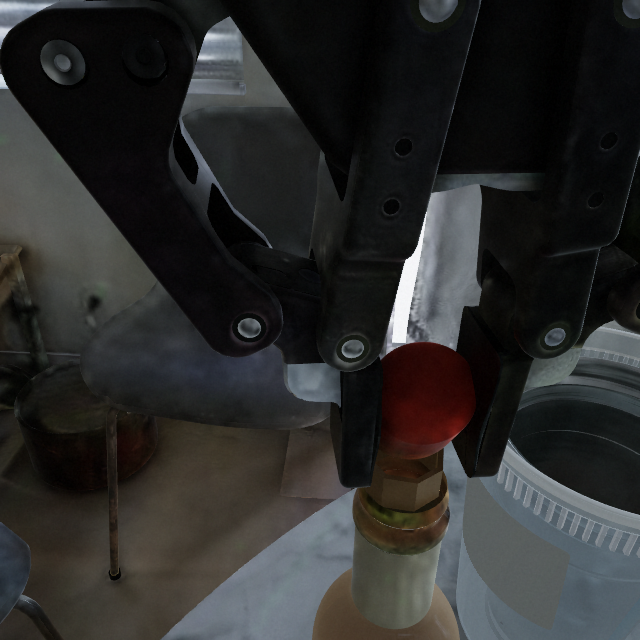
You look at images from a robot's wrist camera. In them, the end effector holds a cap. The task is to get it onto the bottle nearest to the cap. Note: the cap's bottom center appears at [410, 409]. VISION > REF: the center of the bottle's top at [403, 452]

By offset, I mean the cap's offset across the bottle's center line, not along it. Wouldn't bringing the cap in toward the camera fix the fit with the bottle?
Yes

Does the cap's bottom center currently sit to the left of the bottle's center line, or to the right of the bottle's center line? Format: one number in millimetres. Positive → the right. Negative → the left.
0.3

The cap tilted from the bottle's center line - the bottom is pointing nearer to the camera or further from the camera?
further

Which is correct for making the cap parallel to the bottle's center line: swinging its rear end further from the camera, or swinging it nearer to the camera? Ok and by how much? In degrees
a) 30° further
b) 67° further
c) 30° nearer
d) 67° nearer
a

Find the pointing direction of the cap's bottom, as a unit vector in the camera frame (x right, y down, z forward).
[-0.05, 0.46, 0.89]

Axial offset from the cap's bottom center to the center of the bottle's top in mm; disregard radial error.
13.1 mm

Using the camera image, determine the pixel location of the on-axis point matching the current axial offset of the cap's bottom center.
[408, 412]

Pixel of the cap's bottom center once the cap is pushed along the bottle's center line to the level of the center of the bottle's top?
[405, 449]

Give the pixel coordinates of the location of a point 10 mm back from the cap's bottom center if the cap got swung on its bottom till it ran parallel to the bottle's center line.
[414, 376]
